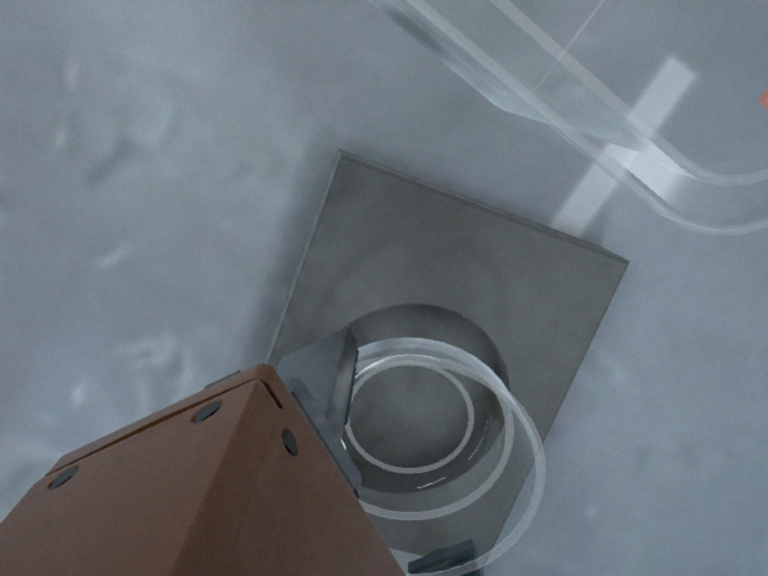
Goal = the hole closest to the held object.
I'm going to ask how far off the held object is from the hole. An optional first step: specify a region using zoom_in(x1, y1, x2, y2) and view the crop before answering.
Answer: zoom_in(210, 166, 620, 576)
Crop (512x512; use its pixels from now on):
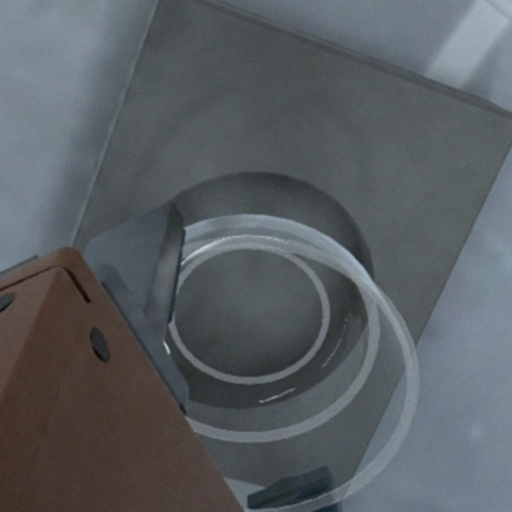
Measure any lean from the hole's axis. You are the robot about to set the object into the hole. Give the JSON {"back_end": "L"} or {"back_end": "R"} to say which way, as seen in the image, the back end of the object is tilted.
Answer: {"back_end": "L"}
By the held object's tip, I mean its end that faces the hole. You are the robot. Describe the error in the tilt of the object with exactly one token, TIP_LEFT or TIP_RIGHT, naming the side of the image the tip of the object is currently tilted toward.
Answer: TIP_RIGHT
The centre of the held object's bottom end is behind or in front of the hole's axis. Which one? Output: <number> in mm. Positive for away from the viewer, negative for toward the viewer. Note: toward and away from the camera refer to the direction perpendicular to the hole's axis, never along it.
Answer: 0
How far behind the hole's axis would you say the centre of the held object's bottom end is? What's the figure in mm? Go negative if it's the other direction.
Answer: 0
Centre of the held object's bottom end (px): (248, 312)
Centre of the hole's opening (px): (247, 295)
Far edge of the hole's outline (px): (281, 401)
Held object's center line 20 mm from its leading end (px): (248, 353)
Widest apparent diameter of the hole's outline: 260 px
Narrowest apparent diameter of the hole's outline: 233 px
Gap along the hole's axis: 9 mm
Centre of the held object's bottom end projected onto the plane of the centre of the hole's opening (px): (243, 297)
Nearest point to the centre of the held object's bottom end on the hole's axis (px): (252, 310)
